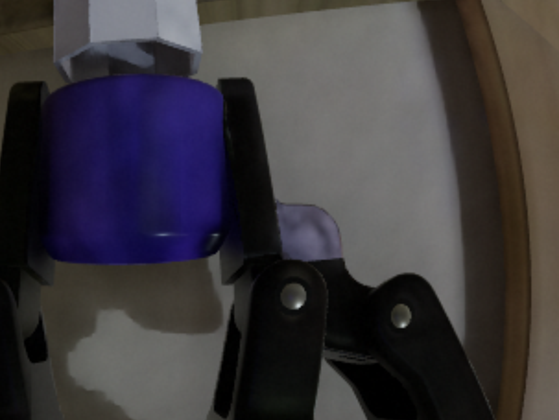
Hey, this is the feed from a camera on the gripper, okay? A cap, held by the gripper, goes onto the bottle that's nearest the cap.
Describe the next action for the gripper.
It's lined up and straight, so slide it straight on.
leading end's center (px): [133, 100]
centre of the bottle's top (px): [130, 68]
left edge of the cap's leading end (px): [44, 103]
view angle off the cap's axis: 74.4°
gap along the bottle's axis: 0.007 m
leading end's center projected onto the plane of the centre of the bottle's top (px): [131, 67]
